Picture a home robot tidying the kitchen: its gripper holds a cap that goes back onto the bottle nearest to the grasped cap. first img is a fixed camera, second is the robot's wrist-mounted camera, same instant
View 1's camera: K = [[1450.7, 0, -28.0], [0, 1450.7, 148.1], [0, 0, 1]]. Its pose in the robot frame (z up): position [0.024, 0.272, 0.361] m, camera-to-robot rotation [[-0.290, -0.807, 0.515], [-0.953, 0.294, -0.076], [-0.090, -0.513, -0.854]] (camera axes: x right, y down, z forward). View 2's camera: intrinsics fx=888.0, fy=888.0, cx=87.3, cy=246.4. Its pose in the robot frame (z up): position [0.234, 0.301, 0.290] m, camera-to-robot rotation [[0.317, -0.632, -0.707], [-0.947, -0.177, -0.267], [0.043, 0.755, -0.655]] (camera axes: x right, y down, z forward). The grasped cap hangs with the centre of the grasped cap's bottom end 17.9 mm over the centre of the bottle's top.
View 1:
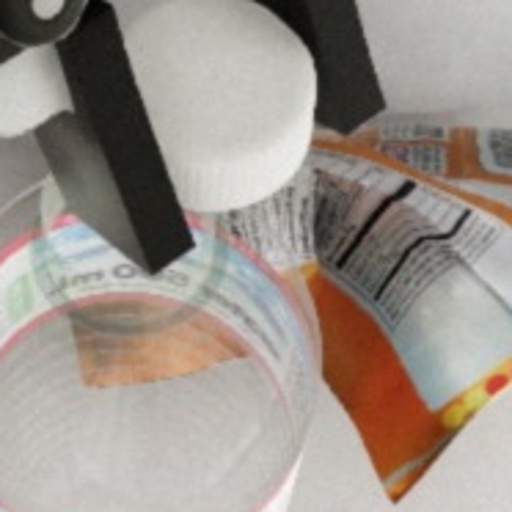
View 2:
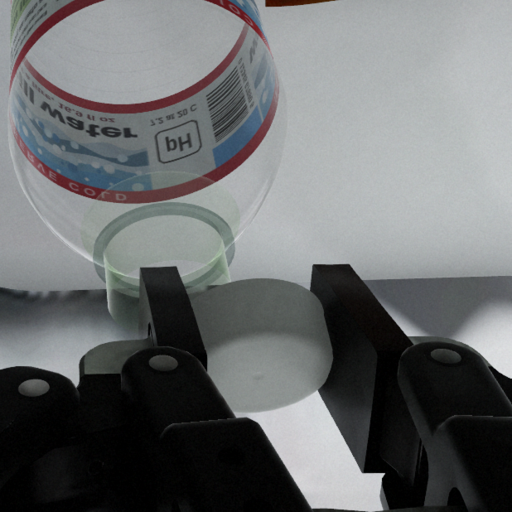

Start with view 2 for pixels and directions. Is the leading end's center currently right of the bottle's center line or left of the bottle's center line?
right

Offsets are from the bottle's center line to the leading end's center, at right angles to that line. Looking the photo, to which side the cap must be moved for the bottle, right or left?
Left

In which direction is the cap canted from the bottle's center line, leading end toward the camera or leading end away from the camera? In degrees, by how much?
away, 1°
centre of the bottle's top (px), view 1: [128, 242]
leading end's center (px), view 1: [206, 120]
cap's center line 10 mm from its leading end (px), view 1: [208, 79]
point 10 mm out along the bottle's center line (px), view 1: [128, 208]
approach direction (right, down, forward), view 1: [0.09, 0.51, 0.85]
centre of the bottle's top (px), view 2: [164, 256]
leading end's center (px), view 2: [248, 325]
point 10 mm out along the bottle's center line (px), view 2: [169, 296]
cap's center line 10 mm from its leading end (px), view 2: [257, 370]
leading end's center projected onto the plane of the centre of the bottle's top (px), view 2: [233, 252]
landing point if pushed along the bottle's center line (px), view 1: [200, 186]
